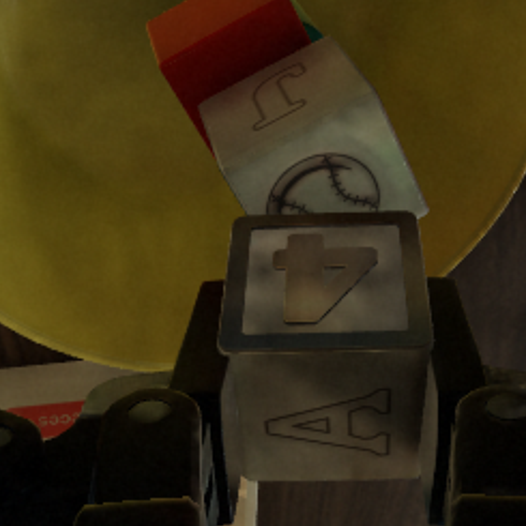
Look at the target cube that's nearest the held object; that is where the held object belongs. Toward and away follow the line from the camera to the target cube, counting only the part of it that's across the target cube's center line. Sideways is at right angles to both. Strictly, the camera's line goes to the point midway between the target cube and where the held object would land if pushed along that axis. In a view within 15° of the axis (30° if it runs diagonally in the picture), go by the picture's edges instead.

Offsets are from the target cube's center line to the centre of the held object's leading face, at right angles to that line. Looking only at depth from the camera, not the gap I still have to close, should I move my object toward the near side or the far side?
Toward the near side.
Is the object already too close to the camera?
No
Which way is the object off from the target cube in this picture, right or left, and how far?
Left, 7.3 mm
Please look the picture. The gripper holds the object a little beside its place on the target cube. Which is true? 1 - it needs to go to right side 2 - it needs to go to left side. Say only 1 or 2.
1
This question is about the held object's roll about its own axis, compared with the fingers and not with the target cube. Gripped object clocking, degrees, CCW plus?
+2°
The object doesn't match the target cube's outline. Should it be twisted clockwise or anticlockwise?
anticlockwise
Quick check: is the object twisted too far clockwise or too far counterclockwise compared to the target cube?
clockwise
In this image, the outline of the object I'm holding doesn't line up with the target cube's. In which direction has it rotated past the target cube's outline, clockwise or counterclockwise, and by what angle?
Clockwise, 21°.
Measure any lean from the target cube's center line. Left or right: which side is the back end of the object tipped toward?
Left
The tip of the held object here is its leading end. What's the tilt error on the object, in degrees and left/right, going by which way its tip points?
15° right
